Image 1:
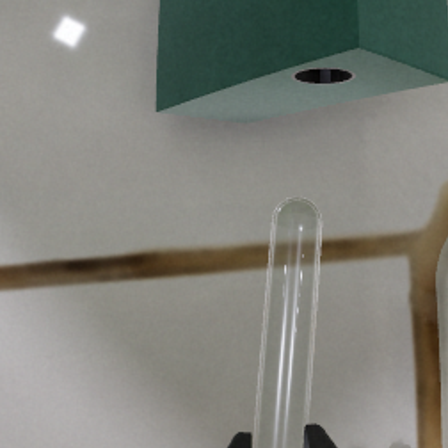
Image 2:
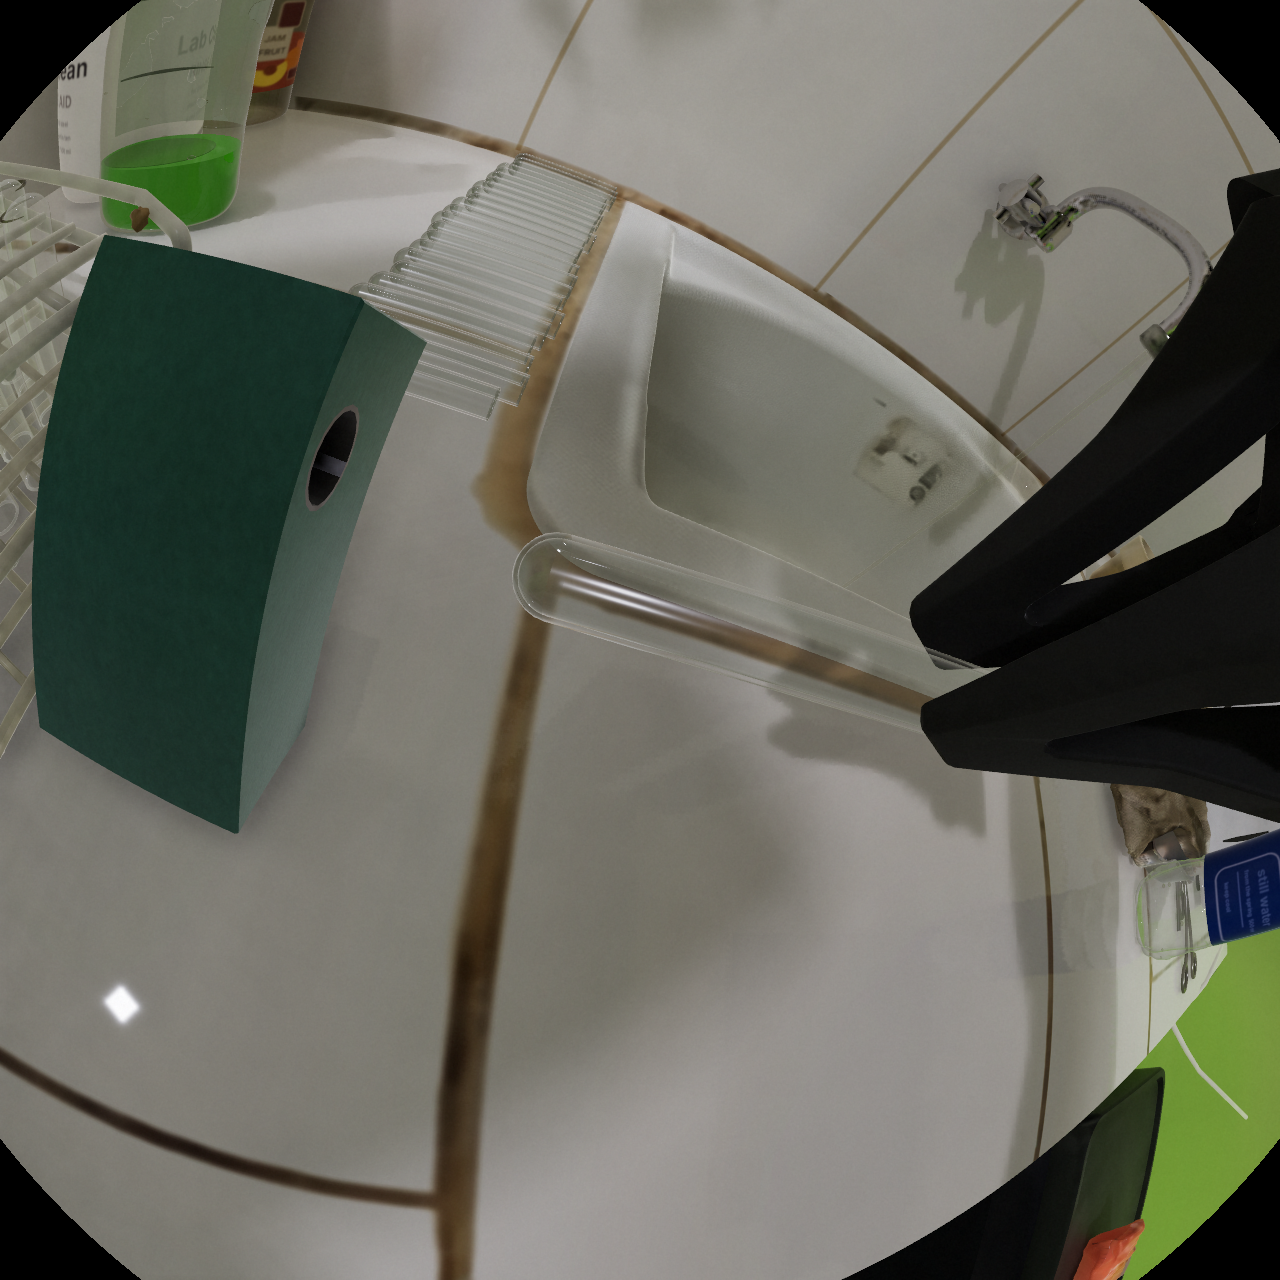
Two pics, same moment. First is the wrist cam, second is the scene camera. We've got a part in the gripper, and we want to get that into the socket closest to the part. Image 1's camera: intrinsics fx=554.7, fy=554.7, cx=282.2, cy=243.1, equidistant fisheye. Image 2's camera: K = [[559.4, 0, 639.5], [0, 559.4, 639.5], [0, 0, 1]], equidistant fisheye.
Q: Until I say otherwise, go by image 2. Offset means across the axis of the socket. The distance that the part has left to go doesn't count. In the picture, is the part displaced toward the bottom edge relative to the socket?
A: Yes
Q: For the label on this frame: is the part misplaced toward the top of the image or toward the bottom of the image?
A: Bottom
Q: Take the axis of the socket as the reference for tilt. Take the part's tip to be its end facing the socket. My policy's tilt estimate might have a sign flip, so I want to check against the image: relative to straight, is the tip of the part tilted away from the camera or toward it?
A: The tip is tilted away from the camera.
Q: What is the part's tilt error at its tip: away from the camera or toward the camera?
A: The tip is off by 17.5° away from the camera.
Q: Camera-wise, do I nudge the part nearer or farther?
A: farther
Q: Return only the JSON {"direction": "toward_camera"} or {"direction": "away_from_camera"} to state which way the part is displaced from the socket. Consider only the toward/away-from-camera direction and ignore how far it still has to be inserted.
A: {"direction": "toward_camera"}
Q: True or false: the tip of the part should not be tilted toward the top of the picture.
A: False
